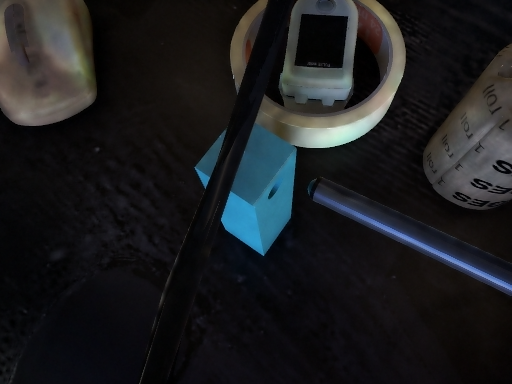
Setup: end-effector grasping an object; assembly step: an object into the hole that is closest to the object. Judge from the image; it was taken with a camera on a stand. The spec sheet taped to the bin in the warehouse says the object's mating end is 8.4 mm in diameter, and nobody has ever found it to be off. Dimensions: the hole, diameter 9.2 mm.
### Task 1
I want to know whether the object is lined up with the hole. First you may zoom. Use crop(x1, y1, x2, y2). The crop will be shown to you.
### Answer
crop(250, 120, 390, 260)
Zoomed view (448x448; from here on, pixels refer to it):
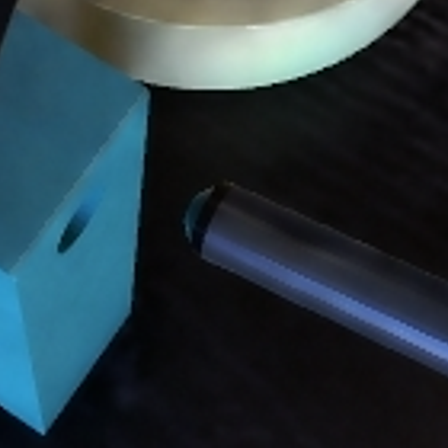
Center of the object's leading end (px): (189, 207)
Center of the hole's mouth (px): (81, 219)
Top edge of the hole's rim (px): (103, 184)
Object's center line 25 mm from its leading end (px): (411, 311)
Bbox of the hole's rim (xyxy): [57, 184, 104, 254]
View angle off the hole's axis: 78°
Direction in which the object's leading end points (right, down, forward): [-0.84, -0.42, 0.35]
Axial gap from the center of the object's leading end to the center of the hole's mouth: 9.9 mm
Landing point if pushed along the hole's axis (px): (112, 159)
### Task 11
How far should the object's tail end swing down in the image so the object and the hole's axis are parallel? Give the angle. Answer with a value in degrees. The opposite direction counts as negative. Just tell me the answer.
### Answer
7
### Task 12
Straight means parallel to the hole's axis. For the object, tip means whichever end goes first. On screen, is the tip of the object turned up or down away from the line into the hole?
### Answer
down
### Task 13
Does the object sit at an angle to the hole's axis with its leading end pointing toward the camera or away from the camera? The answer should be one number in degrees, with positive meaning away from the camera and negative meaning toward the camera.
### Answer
7
